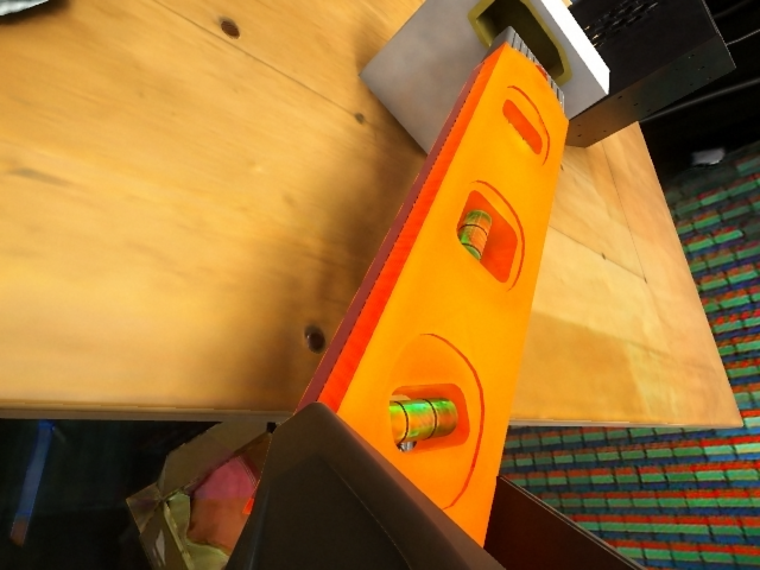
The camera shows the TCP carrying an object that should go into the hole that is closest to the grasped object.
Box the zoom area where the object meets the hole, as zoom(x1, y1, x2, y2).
zoom(350, 0, 760, 410)
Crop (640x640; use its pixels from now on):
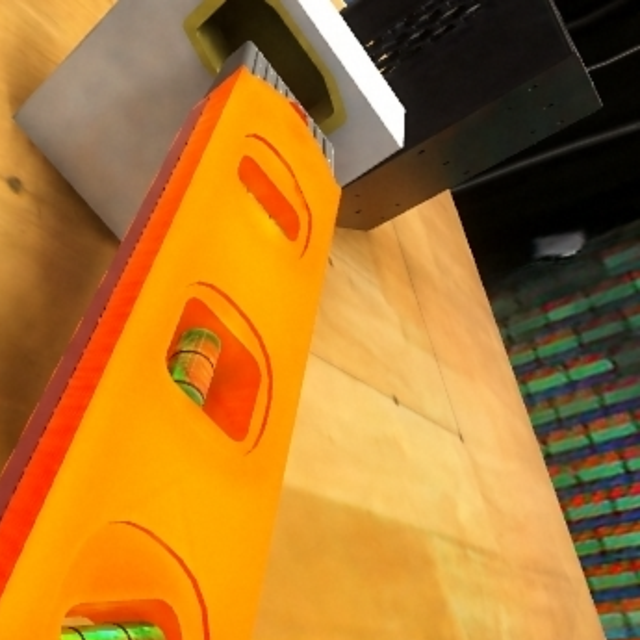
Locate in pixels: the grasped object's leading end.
x=281, y=103
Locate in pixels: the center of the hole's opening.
x=266, y=70
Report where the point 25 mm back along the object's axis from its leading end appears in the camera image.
x=266, y=144
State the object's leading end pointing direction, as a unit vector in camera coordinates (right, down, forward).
[0.35, -0.71, 0.61]
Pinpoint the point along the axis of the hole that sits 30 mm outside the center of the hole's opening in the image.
x=250, y=108
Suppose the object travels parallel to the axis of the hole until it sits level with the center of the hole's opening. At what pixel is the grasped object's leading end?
x=284, y=96
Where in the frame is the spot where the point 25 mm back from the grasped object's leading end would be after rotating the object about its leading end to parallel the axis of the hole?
x=269, y=137
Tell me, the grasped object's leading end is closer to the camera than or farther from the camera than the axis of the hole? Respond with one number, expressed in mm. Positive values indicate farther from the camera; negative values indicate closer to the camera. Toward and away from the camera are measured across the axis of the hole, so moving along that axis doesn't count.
4.9
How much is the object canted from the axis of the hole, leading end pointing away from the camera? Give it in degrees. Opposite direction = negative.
-4
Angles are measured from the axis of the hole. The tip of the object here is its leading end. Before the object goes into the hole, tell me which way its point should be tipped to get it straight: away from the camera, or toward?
Away
